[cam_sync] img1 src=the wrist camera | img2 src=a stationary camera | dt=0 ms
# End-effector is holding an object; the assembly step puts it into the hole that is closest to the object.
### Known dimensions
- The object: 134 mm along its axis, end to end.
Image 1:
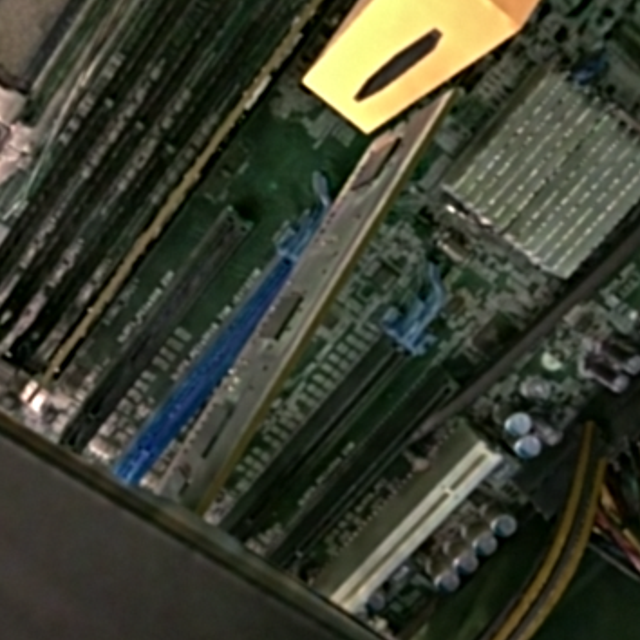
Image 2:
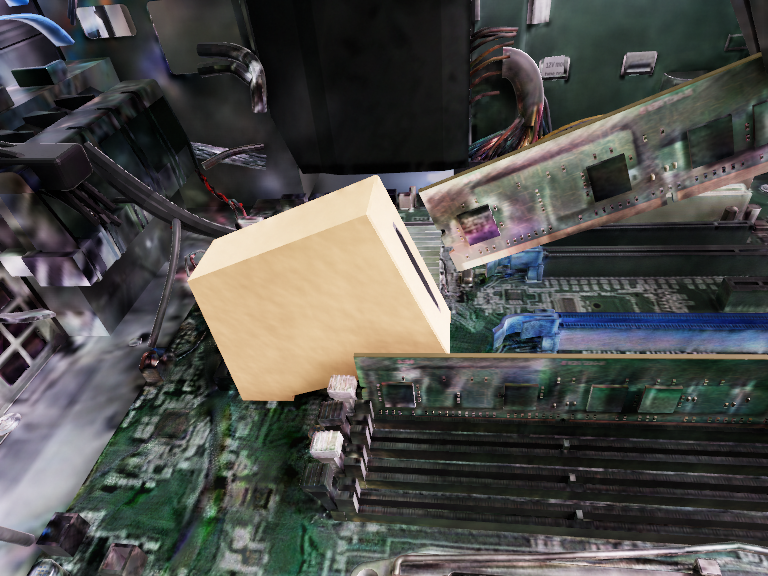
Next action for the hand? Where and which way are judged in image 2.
Shift the object 9 mm toward the bottom of the picture and 4 mm to the near side. Then push it straight in.
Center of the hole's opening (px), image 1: [391, 70]
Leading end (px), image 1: [412, 119]
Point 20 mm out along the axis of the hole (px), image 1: [339, 147]
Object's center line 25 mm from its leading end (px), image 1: [348, 222]
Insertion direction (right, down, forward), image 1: [0.56, -0.82, 0.14]
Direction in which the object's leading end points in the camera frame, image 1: [0.53, -0.83, 0.15]
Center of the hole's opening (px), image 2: [418, 270]
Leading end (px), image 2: [439, 233]
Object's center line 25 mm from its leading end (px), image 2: [522, 203]
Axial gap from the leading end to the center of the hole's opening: 9 mm
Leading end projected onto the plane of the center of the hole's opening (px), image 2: [413, 241]
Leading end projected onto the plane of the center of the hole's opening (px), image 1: [434, 85]
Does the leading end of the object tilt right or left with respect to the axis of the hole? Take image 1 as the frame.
Left
